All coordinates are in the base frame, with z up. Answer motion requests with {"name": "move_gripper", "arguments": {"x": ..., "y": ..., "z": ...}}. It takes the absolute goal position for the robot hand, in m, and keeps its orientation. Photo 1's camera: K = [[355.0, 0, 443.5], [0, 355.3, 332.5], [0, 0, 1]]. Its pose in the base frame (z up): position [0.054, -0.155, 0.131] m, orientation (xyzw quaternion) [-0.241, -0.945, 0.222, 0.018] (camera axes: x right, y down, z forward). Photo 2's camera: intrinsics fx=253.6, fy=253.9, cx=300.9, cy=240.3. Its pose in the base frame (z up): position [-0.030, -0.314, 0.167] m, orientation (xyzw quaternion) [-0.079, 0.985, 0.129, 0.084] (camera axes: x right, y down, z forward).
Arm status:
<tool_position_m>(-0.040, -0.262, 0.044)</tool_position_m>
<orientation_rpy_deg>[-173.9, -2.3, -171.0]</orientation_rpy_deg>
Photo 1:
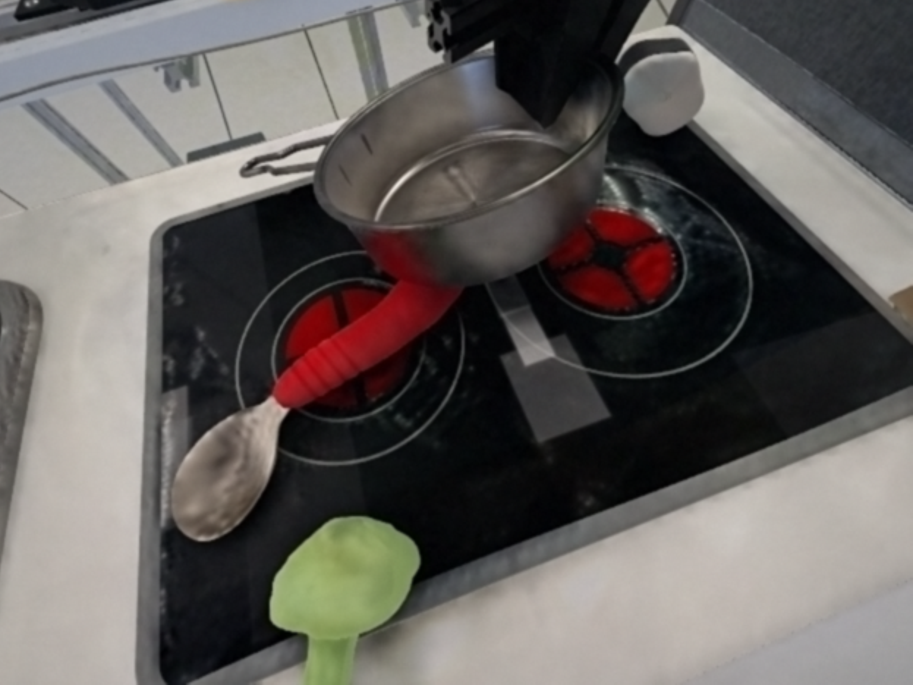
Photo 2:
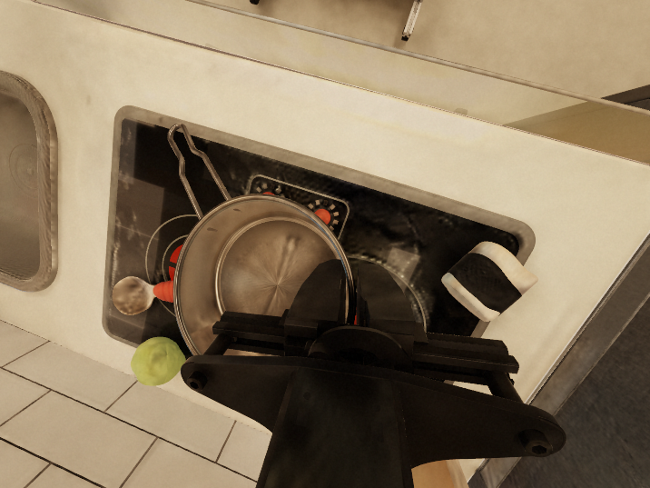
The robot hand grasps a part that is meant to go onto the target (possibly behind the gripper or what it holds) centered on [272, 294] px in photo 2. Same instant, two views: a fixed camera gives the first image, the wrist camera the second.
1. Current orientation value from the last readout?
[-173.9, -2.3, -171.0]
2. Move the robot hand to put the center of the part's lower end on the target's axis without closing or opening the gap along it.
{"name": "move_gripper", "arguments": {"x": -0.031, "y": -0.241, "z": 0.044}}
